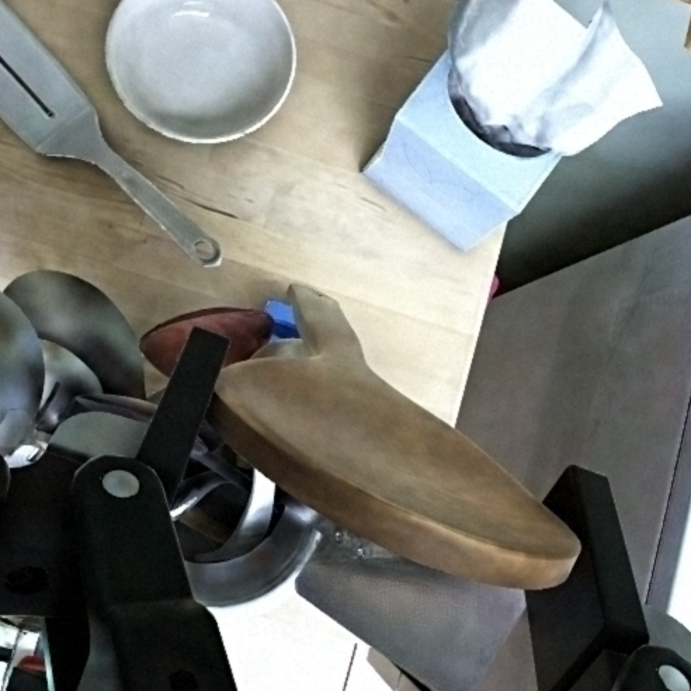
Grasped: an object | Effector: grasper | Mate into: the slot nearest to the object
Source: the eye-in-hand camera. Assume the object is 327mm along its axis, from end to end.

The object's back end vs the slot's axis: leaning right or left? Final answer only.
left

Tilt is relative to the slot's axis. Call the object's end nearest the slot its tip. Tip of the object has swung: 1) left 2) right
2

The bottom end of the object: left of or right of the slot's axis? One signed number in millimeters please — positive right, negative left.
-14.4

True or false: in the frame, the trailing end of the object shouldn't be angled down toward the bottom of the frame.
True

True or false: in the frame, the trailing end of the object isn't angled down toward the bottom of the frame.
False

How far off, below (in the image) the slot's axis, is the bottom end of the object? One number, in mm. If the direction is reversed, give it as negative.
6.2

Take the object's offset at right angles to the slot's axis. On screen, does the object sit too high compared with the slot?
No

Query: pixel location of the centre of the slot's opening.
(290, 332)

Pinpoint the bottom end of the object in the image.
(312, 296)

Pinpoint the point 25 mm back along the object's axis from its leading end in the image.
(314, 301)

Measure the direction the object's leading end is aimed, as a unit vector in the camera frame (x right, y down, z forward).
[-0.05, -0.11, 0.99]

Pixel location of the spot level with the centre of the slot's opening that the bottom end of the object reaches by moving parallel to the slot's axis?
(271, 340)
